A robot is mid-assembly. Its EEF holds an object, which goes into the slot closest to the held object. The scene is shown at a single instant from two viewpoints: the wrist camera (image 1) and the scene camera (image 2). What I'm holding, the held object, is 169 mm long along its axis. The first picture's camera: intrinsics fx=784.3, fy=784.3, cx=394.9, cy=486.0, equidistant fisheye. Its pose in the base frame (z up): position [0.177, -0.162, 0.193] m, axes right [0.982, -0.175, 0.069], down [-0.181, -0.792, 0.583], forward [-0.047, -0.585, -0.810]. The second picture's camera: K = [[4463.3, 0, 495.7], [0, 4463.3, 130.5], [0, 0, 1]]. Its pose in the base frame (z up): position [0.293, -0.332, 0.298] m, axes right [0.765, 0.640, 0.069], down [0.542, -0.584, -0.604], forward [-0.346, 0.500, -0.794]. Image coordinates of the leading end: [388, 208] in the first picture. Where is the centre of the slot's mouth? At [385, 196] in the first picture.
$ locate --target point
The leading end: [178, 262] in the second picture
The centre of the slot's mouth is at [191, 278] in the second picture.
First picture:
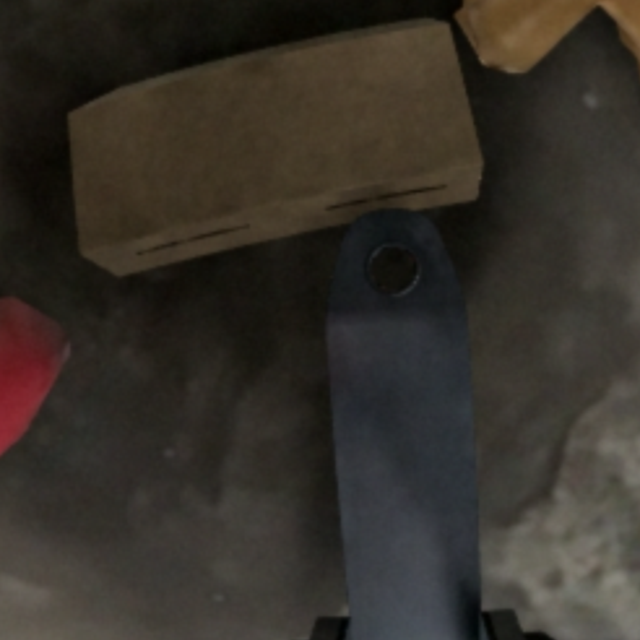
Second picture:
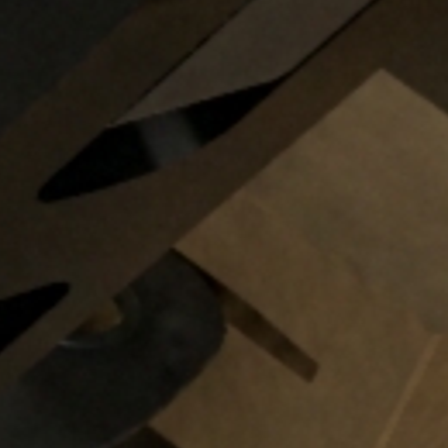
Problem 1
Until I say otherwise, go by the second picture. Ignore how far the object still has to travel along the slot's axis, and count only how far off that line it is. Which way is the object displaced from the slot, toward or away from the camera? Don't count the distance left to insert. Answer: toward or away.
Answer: toward
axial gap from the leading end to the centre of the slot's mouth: 3.1 mm

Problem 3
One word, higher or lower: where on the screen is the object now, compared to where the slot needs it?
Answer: higher

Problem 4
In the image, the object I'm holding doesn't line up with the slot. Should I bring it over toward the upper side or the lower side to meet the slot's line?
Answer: lower
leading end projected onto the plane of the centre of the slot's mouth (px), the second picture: [204, 254]

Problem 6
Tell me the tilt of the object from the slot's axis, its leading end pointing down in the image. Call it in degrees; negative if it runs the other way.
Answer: -1

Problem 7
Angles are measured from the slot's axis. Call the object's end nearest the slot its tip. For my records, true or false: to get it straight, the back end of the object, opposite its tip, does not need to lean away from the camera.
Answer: True

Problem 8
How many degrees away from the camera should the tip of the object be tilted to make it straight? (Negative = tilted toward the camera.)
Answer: 12°
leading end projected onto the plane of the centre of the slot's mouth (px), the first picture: [385, 193]
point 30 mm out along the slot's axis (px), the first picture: [416, 352]
